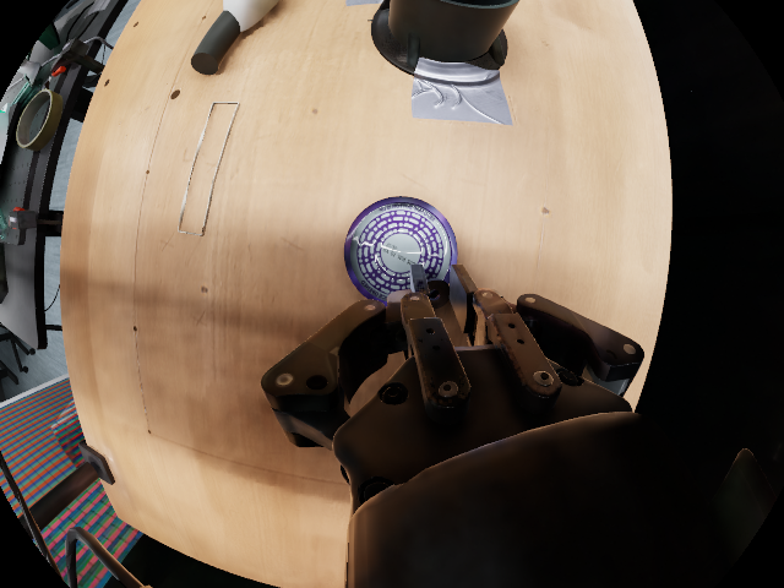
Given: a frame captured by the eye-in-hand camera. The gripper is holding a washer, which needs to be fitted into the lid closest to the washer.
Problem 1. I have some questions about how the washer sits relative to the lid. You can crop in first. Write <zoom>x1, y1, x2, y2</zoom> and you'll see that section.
<zoom>270, 160, 540, 430</zoom>
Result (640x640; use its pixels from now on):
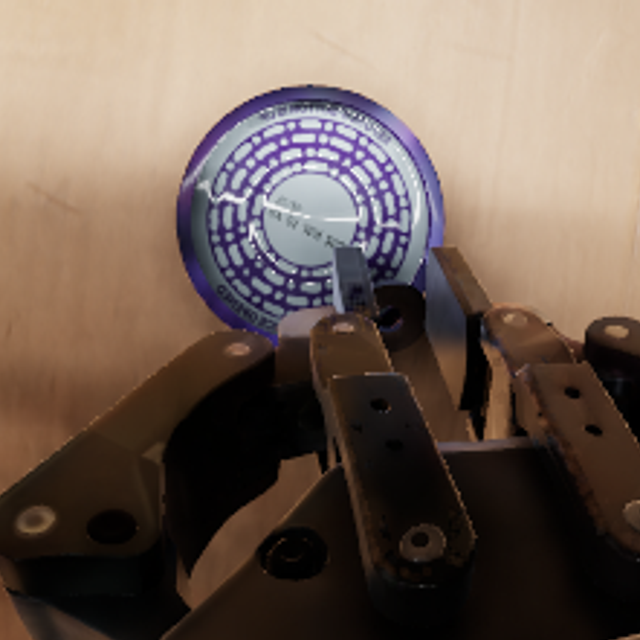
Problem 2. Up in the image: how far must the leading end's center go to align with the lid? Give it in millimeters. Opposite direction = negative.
23.0
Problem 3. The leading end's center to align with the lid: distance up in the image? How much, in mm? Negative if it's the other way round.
23.0
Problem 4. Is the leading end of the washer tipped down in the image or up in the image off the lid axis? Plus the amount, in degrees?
Unclear from this view: somewhere between 75° up and 4° down. I'd look again from closer, or from another side.
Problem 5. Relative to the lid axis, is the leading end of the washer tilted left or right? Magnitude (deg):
Hard to tell from this view: somewhere between 53° left and 26° right. I'd look again from closer, or from another side.
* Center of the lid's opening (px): (311, 219)
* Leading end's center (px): (387, 315)
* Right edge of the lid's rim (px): (431, 220)
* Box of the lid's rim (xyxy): [190, 99, 430, 340]
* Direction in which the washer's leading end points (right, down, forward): [-0.04, -0.54, 0.84]
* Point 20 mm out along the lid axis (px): (316, 217)
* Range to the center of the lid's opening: 17.5 cm
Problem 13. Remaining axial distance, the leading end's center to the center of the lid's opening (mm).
Can't tell exactly from nearly end-on: probably 0 to 18 mm. A side view would help.
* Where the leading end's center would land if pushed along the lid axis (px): (384, 312)
